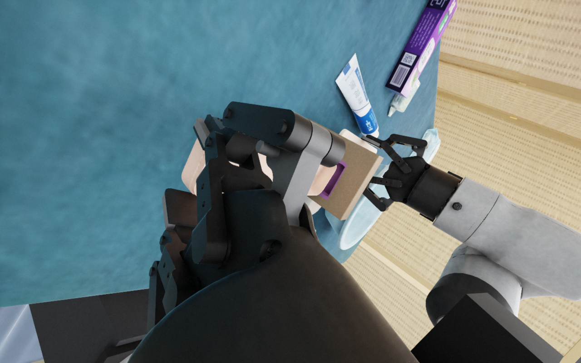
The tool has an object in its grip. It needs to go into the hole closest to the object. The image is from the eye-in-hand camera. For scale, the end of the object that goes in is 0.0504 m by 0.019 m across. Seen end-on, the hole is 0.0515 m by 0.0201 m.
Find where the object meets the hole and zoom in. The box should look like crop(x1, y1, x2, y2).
crop(240, 120, 390, 270)
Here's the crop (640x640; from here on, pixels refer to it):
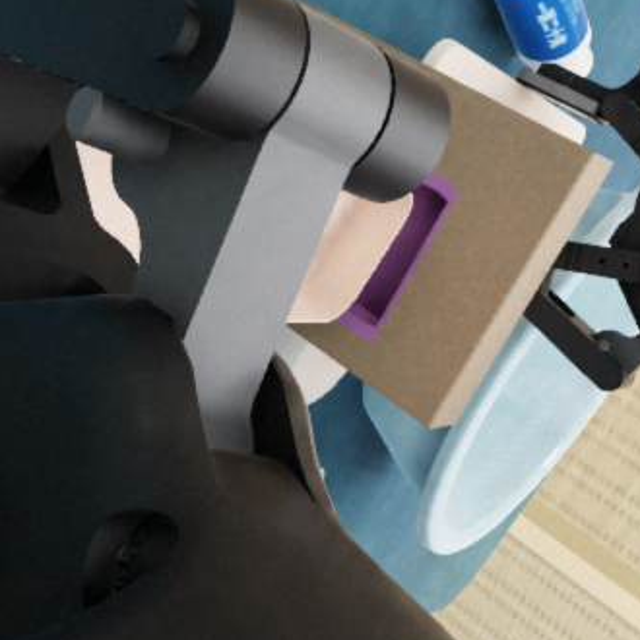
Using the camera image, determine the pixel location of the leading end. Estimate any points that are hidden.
(361, 243)
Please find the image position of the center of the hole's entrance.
(387, 250)
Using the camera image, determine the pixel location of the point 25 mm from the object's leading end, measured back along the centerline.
(323, 238)
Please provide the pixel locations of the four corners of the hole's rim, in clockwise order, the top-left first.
(401, 170), (449, 198), (374, 329), (329, 299)
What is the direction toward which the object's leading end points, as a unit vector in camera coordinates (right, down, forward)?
[0.55, 0.04, 0.83]
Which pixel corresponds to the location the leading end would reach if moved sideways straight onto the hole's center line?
(345, 243)
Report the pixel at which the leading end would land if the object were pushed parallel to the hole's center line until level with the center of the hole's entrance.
(402, 250)
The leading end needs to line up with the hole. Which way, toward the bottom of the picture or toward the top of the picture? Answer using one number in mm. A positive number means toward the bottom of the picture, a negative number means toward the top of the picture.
1
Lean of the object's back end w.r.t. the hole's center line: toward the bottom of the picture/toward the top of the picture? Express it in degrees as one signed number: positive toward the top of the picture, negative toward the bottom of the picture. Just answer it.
-1
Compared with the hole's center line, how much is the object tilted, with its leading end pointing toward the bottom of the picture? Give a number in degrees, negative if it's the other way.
-1
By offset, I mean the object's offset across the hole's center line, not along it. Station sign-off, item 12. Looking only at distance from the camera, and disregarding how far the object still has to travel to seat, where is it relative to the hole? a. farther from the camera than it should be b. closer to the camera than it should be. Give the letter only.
b
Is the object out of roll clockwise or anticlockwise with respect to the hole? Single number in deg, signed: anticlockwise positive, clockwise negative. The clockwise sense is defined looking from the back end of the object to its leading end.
-4
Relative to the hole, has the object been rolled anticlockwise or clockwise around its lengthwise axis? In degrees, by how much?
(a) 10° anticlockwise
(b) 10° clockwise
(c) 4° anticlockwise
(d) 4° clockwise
d
